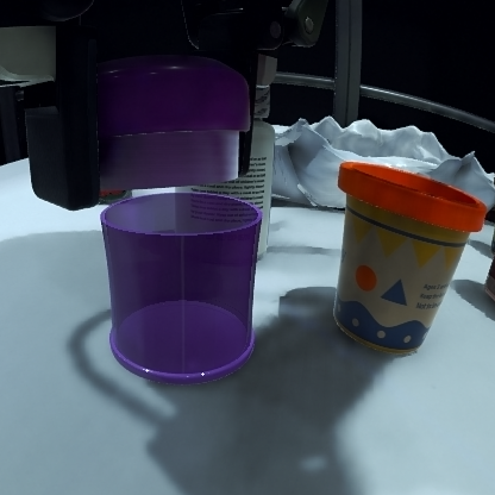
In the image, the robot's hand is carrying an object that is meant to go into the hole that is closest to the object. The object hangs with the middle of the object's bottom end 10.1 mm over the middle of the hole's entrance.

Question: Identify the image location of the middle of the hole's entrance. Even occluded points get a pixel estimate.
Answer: x=181, y=209

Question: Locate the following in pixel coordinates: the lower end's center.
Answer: x=157, y=177

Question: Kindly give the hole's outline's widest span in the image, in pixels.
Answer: 153 px

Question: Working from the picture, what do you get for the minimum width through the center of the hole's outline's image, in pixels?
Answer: 40 px

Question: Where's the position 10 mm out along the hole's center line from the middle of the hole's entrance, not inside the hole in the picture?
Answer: x=180, y=173

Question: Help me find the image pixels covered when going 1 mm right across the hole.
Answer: 3.7

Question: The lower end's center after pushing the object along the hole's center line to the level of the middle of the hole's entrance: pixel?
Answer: x=158, y=214

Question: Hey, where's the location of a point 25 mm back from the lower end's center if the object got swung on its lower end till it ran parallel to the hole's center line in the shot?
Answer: x=153, y=79

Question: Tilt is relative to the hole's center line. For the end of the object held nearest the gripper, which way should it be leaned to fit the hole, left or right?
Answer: right

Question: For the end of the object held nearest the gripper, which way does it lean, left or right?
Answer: left

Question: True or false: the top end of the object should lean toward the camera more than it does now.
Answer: True

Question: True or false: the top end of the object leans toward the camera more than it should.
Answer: False

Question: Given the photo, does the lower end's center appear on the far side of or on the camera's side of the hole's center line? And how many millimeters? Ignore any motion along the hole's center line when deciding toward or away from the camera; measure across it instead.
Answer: Camera's side, 4.8 mm

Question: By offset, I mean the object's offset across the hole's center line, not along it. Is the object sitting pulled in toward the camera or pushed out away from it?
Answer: Pulled in toward the camera, 4.8 mm.
